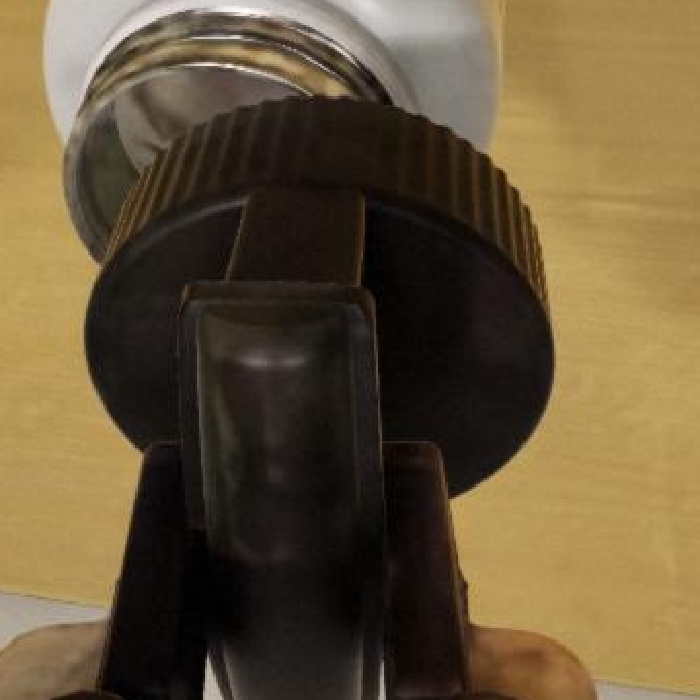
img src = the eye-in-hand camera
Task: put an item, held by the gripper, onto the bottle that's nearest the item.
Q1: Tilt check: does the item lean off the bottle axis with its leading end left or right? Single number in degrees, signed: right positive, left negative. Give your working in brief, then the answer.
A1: Leading end at (325,277)
50 mm back along its center line: (298,534)
If it were straight, that would be at (263,532)
The difference has a component of 33.6 px right
At about 7.97 px/mm, that's 33.6 / 7.97 = 4.2 mm
Its tail end leans asin(4.2 / 50) = 5° that way, so its leading end points left
Answer: -5
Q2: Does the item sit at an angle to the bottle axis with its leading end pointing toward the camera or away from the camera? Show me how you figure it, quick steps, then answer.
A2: If it were straight, the item would be seen about 41° from end-on
It's seen about 40° from end-on
Its tail end leans 41 - 40 = 1° toward the camera, so its leading end points away from the camera
Answer: away
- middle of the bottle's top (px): (224,212)
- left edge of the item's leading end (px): (117,225)
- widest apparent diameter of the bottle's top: 344 px
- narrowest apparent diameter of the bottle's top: 265 px
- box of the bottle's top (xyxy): [60, 60, 393, 338]
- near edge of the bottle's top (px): (262,67)
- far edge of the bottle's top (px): (194,329)
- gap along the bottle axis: 13.0 mm
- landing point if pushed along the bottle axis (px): (337,228)
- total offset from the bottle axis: 19.5 mm
